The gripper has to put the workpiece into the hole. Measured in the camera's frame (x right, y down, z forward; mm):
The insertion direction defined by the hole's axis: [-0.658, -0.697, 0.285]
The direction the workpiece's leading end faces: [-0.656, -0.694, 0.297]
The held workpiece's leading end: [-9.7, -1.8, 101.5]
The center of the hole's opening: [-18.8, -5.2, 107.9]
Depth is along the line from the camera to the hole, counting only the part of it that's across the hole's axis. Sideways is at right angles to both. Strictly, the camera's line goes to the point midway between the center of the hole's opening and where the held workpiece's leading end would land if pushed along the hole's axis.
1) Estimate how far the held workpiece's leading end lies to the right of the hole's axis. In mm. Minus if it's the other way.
+4
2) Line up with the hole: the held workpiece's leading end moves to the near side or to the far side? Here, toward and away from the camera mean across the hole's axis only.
far side
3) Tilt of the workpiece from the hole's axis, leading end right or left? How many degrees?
0°
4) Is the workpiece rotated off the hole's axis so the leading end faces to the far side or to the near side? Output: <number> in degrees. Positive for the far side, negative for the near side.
+1
